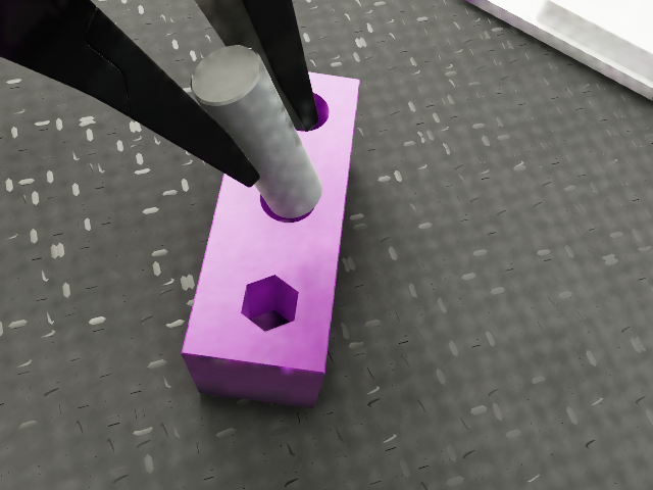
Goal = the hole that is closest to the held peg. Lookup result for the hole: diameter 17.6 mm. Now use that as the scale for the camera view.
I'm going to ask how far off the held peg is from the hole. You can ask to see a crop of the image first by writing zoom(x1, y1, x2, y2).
zoom(190, 30, 500, 340)
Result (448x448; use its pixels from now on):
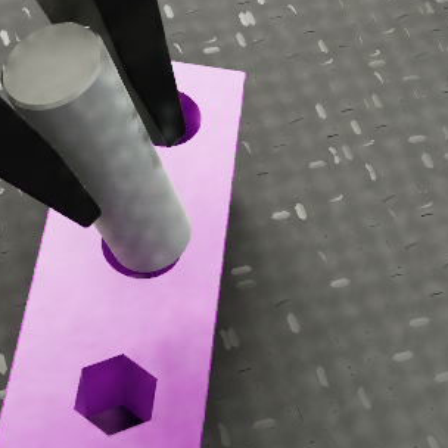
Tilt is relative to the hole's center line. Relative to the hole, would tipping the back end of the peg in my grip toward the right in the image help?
Yes
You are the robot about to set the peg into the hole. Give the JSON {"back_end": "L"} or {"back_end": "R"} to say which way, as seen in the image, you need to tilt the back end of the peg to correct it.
{"back_end": "R"}
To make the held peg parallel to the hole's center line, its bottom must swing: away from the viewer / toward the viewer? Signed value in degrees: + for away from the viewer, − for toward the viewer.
-1
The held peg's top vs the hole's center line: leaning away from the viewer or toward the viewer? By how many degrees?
1° toward
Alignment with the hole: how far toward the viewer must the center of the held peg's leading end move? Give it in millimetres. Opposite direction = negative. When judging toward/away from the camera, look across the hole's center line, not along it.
-9.1
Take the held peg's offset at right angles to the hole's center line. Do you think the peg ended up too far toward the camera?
Yes
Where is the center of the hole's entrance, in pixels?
(142, 243)
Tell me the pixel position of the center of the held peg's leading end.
(152, 236)
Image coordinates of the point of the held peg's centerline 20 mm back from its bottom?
(117, 177)
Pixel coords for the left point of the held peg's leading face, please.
(112, 241)
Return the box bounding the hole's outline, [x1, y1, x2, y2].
[101, 209, 182, 278]
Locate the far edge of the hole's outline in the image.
(144, 209)
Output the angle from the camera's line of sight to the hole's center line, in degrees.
31
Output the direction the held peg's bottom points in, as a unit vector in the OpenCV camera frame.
[0.25, 0.43, 0.87]
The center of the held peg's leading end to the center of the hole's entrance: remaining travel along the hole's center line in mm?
17.6 mm
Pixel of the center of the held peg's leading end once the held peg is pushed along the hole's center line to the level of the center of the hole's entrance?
(148, 280)
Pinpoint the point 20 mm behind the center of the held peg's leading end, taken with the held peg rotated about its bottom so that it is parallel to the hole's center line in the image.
(156, 175)
